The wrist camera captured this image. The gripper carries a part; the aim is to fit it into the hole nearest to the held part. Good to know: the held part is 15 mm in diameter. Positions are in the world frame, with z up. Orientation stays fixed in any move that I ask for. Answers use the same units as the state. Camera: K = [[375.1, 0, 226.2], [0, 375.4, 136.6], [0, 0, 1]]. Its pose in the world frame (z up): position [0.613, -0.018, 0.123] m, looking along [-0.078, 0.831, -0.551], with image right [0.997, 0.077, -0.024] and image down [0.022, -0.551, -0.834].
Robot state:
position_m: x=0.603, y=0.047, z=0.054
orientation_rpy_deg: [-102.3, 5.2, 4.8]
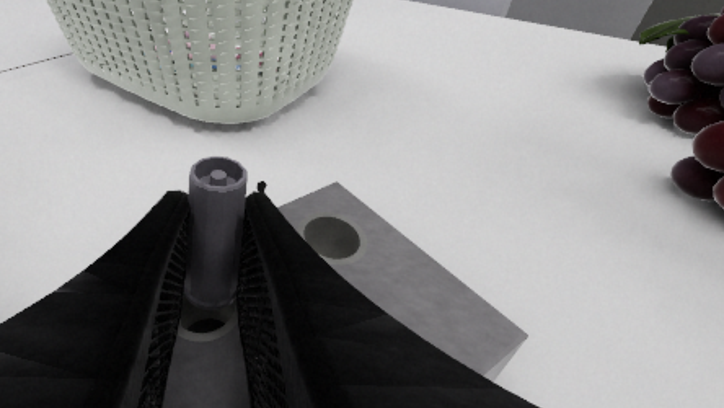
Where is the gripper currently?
x=0.603, y=0.047, z=0.054
